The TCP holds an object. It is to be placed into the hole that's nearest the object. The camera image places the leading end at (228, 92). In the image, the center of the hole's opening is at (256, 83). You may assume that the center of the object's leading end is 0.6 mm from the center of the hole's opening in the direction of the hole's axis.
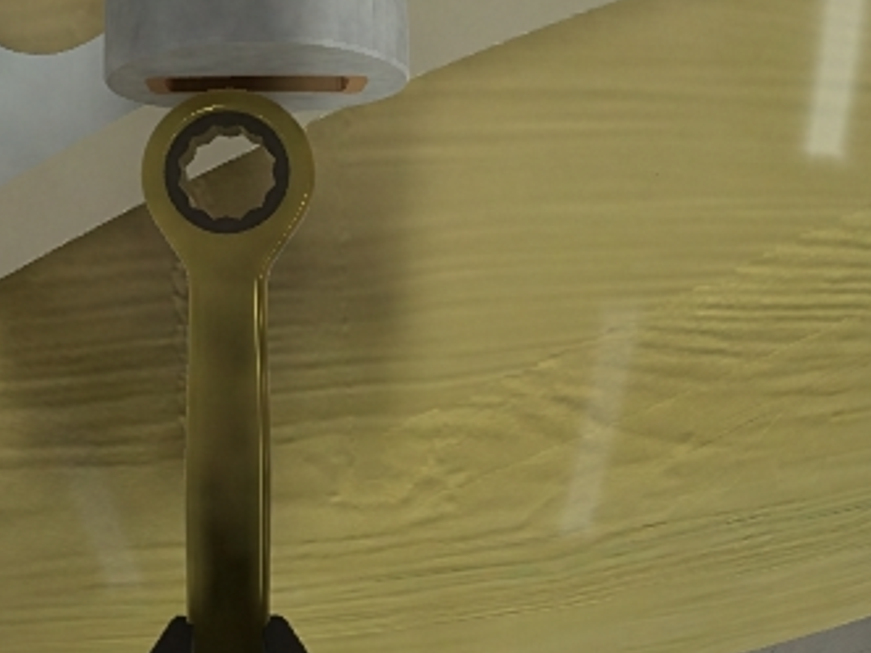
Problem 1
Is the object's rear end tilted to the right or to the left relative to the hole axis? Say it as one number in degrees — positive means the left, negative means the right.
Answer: 1
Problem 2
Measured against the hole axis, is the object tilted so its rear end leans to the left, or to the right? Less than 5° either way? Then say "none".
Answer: none
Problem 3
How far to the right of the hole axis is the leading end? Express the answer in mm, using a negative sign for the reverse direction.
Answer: -3.5
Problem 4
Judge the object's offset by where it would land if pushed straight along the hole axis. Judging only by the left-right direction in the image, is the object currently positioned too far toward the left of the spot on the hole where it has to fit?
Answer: Yes
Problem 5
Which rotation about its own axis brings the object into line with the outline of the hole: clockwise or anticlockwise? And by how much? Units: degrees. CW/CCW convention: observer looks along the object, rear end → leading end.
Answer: 2° clockwise
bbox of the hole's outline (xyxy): [161, 77, 351, 93]
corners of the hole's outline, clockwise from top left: (161, 78), (351, 77), (344, 92), (169, 93)
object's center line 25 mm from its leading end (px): (228, 285)
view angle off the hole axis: 76°
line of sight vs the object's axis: 76°
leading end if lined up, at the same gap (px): (256, 88)
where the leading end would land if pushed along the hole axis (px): (228, 88)
